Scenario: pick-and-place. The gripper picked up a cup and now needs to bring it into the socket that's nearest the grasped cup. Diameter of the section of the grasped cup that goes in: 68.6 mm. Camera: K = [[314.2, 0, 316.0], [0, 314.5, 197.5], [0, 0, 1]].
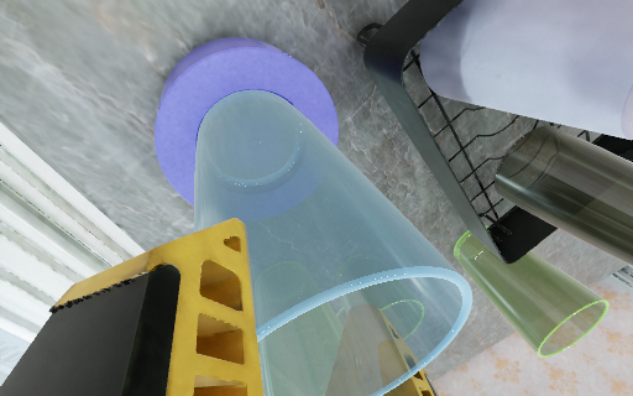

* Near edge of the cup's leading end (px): (230, 93)
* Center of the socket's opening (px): (255, 146)
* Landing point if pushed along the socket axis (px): (252, 139)
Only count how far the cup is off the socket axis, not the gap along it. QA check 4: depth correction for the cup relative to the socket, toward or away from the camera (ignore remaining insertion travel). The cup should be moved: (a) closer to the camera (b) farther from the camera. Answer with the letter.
b
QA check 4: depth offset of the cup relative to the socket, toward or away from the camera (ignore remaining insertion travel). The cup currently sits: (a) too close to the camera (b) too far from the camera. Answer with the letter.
a
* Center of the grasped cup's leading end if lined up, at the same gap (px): (256, 148)
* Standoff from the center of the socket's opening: 3.6 mm
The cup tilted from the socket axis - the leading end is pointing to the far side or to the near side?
Near side
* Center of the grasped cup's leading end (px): (253, 141)
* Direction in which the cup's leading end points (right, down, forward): [-0.34, -0.60, 0.72]
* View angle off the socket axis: 25°
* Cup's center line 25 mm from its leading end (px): (262, 162)
